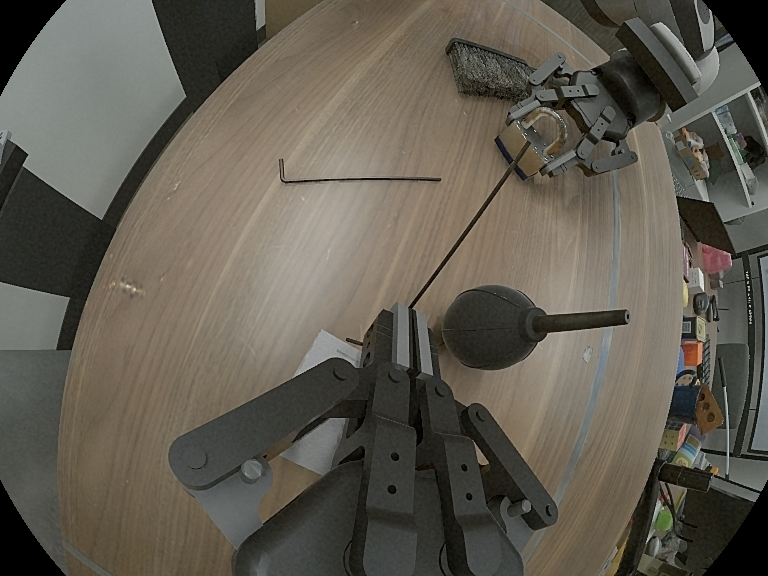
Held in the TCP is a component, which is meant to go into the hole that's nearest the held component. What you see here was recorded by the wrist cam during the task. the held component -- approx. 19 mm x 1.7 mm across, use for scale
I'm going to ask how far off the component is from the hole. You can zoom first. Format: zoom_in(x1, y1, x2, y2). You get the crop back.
zoom_in(260, 220, 460, 420)
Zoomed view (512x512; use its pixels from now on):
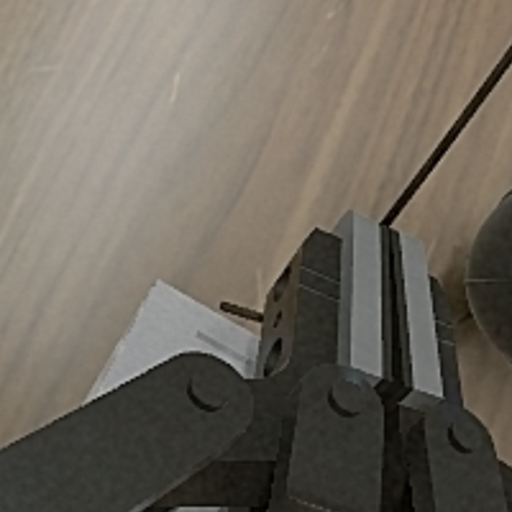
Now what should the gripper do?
Swing the component's tail end 14 deg away from the viewer, pivoting on its leading end. Roll it 16 deg clockwise, as seen from its tail end. Move the component 0.24 cm toward the viewer. Then push it straight in.
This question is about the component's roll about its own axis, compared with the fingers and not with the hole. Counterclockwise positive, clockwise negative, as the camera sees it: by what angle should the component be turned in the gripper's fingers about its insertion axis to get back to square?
-8°
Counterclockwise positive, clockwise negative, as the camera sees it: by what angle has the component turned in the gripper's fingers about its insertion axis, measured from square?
8°
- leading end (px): (261, 322)
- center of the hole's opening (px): (239, 357)
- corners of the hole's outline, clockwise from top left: (197, 330), (282, 377), (281, 383), (195, 336)
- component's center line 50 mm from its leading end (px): (395, 132)
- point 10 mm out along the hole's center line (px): (264, 321)
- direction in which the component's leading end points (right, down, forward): [-0.47, 0.71, 0.52]
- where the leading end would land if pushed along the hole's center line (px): (241, 351)
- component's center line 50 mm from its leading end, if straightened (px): (407, 113)
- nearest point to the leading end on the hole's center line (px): (259, 329)
